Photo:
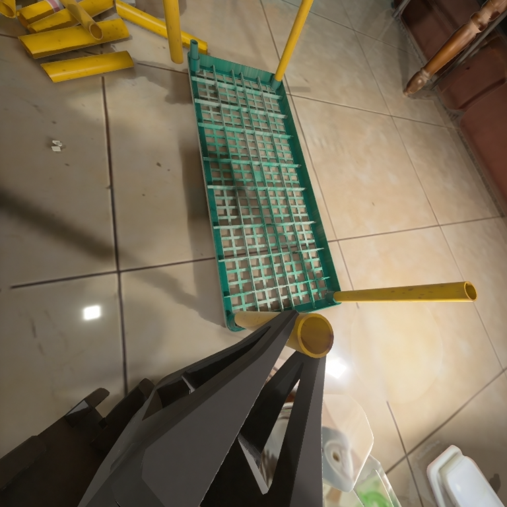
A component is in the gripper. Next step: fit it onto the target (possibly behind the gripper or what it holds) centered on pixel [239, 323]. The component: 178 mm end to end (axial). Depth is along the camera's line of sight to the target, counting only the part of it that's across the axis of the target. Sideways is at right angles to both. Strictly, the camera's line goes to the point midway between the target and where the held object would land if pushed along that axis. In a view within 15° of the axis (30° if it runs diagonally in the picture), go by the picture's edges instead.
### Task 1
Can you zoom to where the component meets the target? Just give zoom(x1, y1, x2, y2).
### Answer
zoom(190, 270, 290, 370)
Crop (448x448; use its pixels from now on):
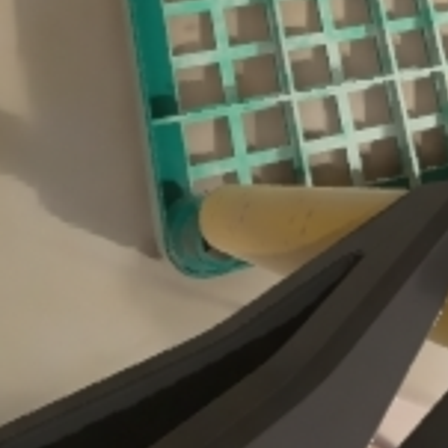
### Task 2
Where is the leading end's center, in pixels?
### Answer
(230, 217)
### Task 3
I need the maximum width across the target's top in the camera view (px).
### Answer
54
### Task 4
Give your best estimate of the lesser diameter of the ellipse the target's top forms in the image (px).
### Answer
49
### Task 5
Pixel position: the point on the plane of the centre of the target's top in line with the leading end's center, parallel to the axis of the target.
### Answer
(227, 216)
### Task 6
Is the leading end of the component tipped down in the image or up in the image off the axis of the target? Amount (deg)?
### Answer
1 degree down
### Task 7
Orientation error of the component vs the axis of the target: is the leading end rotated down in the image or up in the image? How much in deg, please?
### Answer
1 degree down
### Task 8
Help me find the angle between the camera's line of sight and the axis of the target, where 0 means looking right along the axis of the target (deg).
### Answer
15
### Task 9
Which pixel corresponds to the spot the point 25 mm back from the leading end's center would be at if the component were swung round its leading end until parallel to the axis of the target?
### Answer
(253, 224)
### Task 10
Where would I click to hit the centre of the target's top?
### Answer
(221, 241)
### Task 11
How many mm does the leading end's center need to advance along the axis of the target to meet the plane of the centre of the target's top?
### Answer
Unclear from this far: roughly 0 to 28 mm. A closer look would help.
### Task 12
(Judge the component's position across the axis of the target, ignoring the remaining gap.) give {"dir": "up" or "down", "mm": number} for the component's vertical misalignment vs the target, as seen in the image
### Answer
{"dir": "up", "mm": 7.5}
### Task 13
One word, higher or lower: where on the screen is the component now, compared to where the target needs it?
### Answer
higher
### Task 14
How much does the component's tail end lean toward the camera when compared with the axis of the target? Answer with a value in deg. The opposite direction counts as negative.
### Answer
4
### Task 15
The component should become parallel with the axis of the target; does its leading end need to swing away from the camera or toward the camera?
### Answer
Toward
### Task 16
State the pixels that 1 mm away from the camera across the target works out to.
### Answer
3.1
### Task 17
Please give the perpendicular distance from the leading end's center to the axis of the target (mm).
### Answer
7.5
